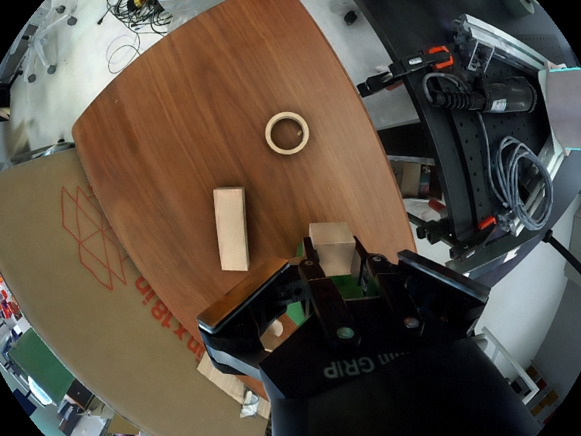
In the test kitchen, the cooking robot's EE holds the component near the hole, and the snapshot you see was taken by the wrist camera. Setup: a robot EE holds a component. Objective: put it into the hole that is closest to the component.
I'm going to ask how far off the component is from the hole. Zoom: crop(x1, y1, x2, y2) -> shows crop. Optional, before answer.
crop(280, 210, 400, 330)
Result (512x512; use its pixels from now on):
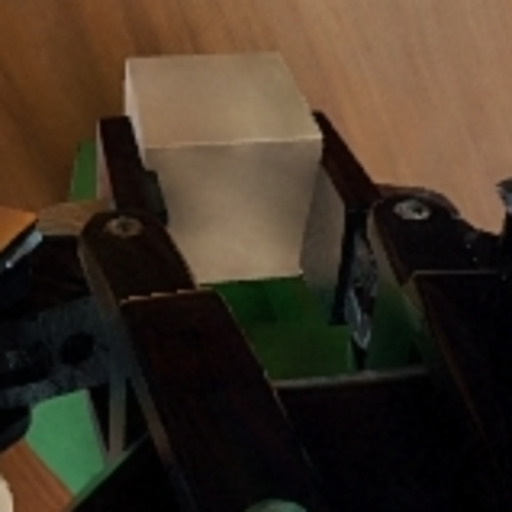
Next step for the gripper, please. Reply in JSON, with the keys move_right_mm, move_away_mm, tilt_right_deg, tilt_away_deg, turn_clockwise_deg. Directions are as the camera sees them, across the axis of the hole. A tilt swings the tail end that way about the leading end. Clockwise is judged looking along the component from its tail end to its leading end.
{"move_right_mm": -0.1, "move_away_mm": 7.9, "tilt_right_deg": -1, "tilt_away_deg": 10, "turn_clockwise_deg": 1}
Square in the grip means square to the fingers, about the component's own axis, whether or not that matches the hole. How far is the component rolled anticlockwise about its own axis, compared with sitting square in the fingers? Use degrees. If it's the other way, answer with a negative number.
0
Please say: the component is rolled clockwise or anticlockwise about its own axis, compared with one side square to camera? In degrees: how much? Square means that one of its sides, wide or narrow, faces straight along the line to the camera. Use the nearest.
13° anticlockwise
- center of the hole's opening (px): (203, 277)
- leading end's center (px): (207, 230)
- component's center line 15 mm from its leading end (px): (213, 162)
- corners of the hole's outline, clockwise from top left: (113, 238), (266, 233), (305, 320), (127, 329)
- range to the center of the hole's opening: 18.9 cm
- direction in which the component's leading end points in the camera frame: [0.02, 0.89, 0.45]
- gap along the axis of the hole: 1.46 cm
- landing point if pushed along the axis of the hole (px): (202, 299)
